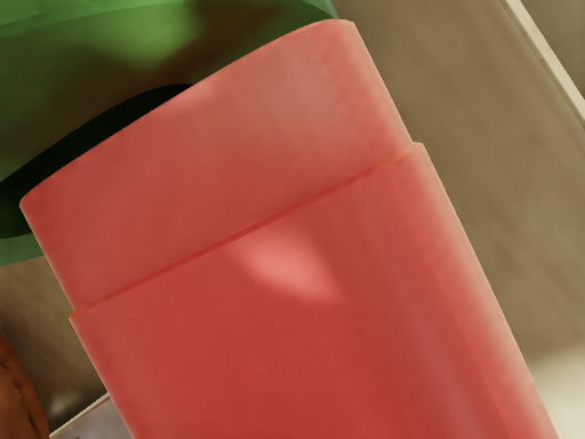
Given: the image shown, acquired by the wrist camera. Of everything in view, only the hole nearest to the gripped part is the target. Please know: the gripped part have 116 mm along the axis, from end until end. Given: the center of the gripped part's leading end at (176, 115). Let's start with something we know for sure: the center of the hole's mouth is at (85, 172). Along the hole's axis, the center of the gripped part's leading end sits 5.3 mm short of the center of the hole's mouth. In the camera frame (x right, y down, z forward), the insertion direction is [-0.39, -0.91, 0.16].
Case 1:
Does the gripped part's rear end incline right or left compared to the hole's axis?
Right
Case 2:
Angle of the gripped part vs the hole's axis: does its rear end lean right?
Yes
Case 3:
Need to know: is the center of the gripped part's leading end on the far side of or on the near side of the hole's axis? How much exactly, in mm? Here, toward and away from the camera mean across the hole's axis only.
Near side, 23.0 mm
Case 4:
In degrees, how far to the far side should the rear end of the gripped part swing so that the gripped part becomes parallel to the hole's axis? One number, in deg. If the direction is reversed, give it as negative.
-12
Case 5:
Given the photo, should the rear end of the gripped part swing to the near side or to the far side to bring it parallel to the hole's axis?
Near side
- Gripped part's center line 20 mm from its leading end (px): (262, 286)
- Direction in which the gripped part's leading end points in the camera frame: [-0.45, -0.89, -0.06]
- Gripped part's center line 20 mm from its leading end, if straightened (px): (249, 293)
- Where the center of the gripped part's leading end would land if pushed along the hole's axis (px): (158, 70)
